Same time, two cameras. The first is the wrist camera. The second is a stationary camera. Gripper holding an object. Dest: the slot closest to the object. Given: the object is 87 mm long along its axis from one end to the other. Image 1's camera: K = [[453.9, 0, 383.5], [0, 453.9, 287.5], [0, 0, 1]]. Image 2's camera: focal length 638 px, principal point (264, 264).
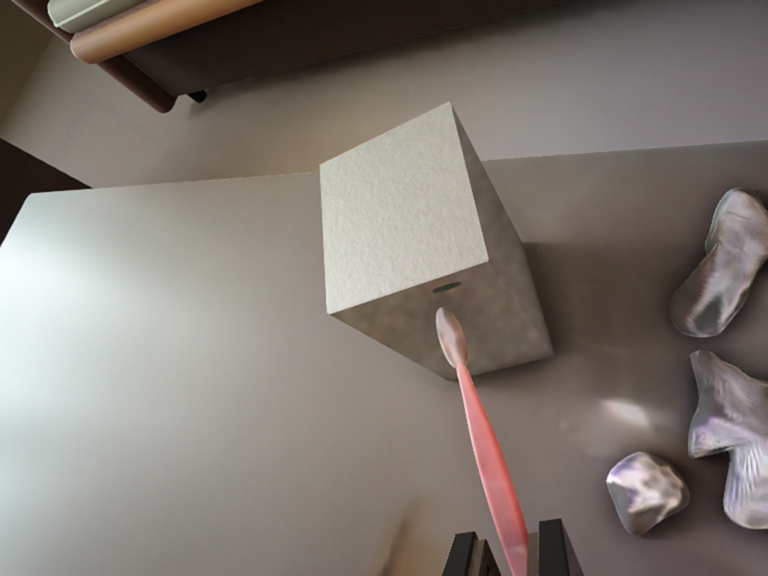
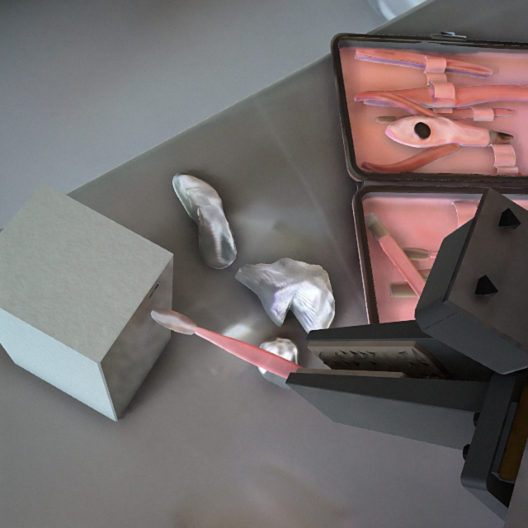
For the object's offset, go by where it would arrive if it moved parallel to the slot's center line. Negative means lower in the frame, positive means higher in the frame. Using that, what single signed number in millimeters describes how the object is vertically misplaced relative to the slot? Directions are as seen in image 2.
-6.5 mm
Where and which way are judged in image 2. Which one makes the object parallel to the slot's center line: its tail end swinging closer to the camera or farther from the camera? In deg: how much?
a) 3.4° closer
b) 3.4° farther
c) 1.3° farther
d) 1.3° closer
a
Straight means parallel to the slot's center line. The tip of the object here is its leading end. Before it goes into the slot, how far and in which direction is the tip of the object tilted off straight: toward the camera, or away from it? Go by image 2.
3.4° toward the camera
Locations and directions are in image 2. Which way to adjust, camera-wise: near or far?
Near.
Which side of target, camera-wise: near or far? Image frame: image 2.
Far.
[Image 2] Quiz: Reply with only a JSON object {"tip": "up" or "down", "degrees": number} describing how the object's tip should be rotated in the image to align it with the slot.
{"tip": "up", "degrees": 6.3}
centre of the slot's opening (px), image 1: (446, 287)
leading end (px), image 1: (441, 308)
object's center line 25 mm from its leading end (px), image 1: (471, 400)
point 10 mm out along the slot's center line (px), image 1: (453, 324)
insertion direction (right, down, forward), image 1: [-0.10, -0.88, 0.46]
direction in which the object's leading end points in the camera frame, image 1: [-0.22, -0.85, 0.49]
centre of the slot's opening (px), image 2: (154, 290)
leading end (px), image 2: (151, 311)
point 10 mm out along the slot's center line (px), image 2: (179, 305)
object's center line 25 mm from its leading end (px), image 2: (218, 339)
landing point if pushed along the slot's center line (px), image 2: (147, 309)
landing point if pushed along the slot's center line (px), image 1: (440, 302)
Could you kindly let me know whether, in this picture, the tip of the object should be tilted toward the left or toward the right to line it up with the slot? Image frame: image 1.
The tip should be tilted toward the right.
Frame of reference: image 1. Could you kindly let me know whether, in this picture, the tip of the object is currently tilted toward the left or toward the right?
The tip is tilted toward the left.
